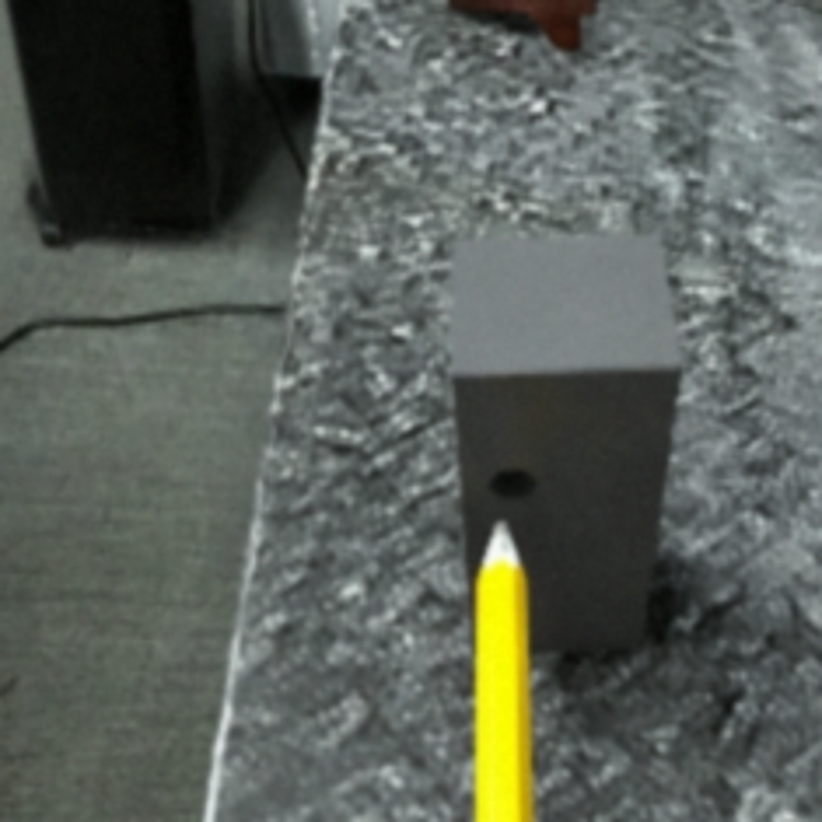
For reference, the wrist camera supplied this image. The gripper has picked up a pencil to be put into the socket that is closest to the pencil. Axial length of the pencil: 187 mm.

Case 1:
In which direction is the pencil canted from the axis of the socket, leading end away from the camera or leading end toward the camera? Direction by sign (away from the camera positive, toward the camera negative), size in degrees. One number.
5.4

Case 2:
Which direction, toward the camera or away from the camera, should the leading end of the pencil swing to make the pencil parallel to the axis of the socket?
toward

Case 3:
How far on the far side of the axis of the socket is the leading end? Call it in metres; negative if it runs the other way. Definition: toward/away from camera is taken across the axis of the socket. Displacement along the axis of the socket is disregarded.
0.0042

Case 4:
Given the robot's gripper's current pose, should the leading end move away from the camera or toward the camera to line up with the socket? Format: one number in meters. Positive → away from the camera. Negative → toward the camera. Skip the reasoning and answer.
-0.0042

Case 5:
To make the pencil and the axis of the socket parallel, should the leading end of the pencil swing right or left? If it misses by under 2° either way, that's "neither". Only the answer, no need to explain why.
neither

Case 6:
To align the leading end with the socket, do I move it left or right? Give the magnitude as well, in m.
right, 0.0022 m

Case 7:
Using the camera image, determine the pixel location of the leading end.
(501, 523)

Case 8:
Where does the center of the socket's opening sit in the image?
(513, 484)

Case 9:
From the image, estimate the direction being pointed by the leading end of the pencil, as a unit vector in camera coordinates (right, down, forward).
[-0.08, -0.64, 0.76]

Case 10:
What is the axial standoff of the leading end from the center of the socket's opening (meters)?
0.0048 m

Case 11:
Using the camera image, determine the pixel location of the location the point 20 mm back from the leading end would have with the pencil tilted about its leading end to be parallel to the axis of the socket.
(503, 633)

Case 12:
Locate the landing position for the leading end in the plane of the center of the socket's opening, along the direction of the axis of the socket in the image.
(500, 499)

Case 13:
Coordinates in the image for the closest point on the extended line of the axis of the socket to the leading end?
(514, 508)
